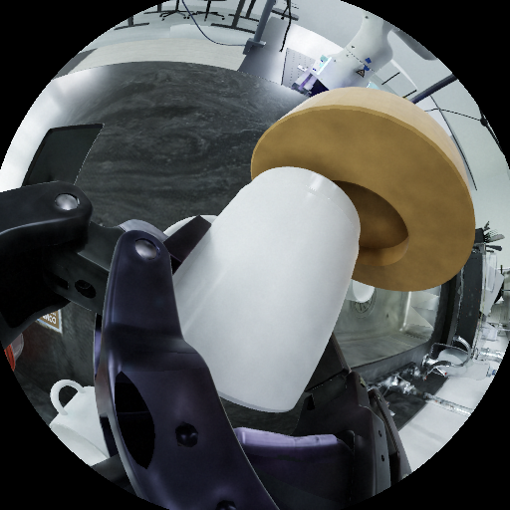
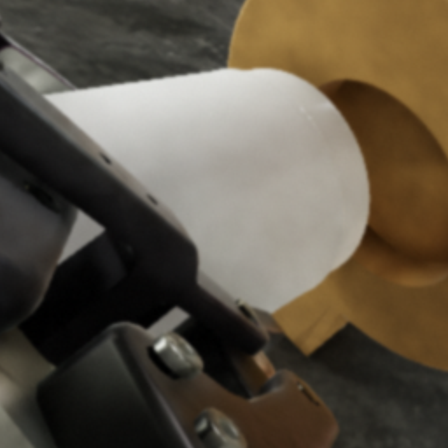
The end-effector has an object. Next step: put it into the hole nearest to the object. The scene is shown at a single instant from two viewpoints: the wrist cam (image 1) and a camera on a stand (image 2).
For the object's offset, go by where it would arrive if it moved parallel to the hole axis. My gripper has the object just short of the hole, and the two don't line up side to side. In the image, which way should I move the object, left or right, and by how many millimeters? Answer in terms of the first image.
Right, 28.0 mm
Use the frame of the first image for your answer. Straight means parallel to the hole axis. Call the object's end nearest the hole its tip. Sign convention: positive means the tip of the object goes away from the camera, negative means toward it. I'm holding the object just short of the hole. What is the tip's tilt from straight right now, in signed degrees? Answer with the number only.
10
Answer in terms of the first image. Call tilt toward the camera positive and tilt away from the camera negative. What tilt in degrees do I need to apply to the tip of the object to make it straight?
+10°
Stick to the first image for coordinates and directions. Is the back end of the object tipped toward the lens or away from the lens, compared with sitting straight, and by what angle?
Toward the lens, 10°
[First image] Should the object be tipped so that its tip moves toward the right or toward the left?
Its tip should move toward the right.
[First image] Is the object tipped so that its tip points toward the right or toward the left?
Its tip points toward the left.
